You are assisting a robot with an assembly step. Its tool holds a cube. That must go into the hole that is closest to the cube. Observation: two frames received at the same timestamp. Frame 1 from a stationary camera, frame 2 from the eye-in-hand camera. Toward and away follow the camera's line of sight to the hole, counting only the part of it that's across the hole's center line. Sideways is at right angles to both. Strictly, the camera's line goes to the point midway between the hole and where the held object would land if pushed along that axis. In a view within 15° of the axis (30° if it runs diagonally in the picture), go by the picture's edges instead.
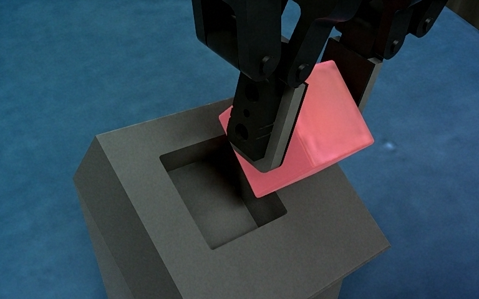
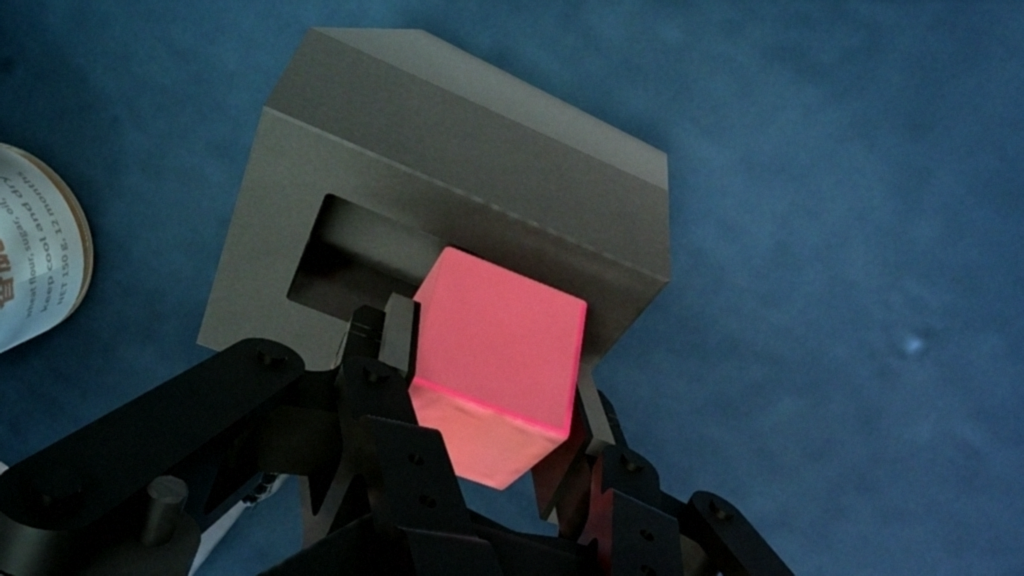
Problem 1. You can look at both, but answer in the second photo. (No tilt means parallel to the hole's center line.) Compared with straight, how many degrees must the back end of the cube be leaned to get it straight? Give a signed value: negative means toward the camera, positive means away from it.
-9°
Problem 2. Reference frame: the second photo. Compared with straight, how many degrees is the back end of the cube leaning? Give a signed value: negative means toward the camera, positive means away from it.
+9°
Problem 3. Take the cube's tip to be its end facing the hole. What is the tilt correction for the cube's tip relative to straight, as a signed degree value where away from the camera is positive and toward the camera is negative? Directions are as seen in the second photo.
+9°
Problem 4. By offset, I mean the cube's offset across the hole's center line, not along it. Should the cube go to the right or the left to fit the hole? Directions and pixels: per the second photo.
It should go to the left.
